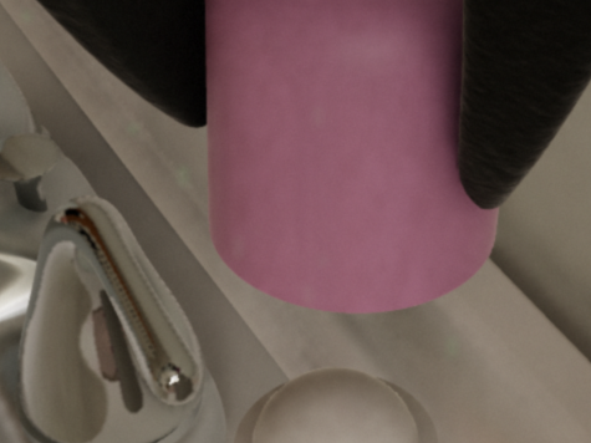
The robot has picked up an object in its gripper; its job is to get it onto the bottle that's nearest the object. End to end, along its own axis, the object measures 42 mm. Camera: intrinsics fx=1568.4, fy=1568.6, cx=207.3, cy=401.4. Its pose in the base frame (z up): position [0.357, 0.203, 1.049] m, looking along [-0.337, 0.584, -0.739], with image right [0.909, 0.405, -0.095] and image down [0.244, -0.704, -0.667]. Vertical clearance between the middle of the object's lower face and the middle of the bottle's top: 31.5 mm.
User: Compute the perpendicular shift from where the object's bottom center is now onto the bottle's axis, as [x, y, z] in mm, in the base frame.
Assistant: [-2.9, -2.4, 0.0]

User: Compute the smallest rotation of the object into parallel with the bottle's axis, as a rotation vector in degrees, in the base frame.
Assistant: [6, -2, 0]

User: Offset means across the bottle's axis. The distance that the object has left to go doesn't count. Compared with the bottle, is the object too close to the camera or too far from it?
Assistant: Too far

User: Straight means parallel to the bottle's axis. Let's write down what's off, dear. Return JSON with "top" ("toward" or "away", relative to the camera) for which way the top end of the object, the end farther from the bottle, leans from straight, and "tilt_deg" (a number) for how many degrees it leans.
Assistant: {"top": "away", "tilt_deg": 5}

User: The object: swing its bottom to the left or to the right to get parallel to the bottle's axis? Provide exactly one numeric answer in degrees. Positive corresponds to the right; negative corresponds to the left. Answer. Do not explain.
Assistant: 4

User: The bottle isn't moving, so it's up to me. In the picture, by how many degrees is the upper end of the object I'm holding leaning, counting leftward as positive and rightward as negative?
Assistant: -4°
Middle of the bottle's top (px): (332, 394)
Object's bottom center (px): (351, 222)
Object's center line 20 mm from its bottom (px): (358, 88)
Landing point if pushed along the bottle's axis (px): (357, 387)
